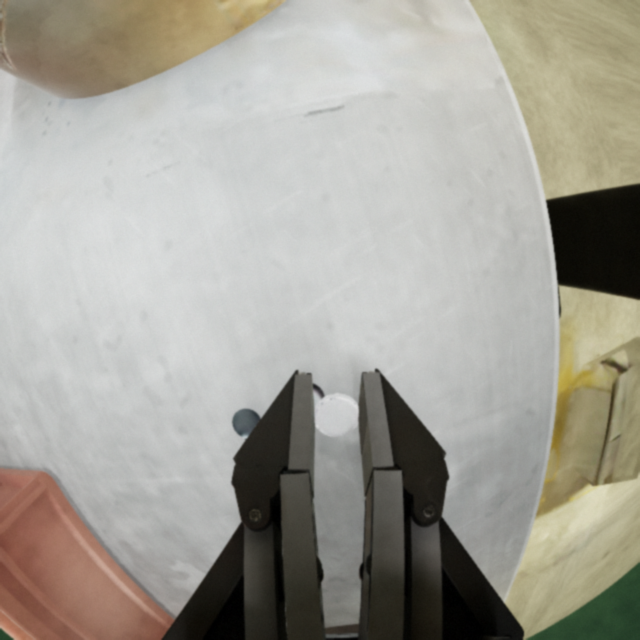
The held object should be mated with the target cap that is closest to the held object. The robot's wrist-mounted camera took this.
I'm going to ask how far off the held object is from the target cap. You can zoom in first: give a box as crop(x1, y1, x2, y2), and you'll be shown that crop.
crop(250, 300, 430, 480)
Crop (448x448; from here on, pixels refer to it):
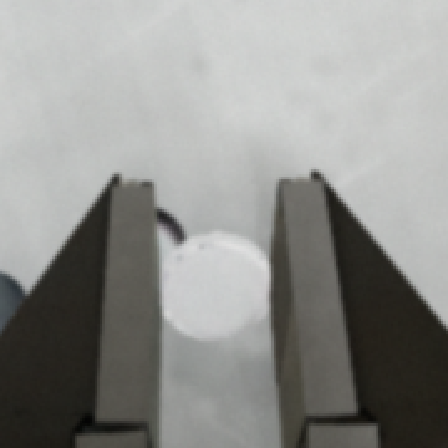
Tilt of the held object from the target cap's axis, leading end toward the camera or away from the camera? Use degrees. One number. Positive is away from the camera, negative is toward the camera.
0
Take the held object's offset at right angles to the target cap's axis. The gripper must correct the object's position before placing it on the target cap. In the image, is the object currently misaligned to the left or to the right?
To the right
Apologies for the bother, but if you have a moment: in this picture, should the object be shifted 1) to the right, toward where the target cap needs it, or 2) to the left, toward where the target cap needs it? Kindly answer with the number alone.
2
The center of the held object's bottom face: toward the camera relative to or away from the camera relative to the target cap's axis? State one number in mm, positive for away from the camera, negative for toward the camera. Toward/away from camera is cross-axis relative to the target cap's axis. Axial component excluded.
-6
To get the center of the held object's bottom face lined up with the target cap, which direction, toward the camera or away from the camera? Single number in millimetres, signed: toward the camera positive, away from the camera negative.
-6
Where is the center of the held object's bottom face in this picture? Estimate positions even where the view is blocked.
x=215, y=285
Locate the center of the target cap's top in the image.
x=138, y=253
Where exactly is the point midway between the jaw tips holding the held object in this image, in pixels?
x=216, y=245
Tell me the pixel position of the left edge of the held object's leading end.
x=156, y=287
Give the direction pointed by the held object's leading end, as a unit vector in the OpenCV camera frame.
[-0.03, -0.19, 0.98]
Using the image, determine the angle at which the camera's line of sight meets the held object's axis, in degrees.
29°
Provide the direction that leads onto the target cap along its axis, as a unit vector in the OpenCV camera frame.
[-0.02, -0.19, 0.98]
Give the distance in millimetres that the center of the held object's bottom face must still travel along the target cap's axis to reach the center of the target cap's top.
24 mm
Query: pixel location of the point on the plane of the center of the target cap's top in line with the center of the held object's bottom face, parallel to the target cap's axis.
x=207, y=225
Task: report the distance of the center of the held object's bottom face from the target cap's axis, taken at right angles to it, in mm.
15 mm
